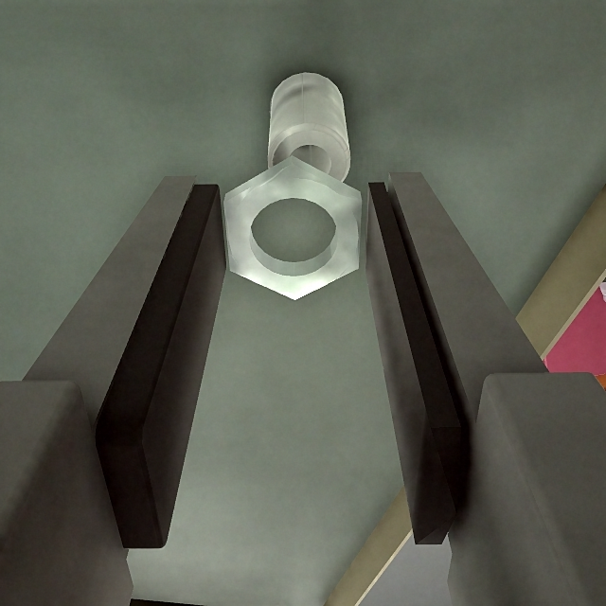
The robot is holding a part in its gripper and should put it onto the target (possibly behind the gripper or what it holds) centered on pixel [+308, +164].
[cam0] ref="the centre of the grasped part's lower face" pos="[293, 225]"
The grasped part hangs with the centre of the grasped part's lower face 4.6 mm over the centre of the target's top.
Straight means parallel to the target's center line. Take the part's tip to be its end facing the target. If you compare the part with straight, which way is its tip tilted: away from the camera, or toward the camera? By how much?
Away from the camera, 7 degrees
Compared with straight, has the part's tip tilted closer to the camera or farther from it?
Farther from the camera.
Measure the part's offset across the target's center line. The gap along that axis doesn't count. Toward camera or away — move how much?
6 mm toward the camera.
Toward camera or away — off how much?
6 mm away from the camera.
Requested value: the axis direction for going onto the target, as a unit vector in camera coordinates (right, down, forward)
[-0.01, -0.66, 0.75]
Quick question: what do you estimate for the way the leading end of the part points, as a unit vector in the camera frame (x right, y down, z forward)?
[-0.01, -0.57, 0.82]
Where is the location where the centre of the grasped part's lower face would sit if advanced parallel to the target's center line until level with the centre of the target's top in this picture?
[293, 206]
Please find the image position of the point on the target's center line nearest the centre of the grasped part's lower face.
[309, 182]
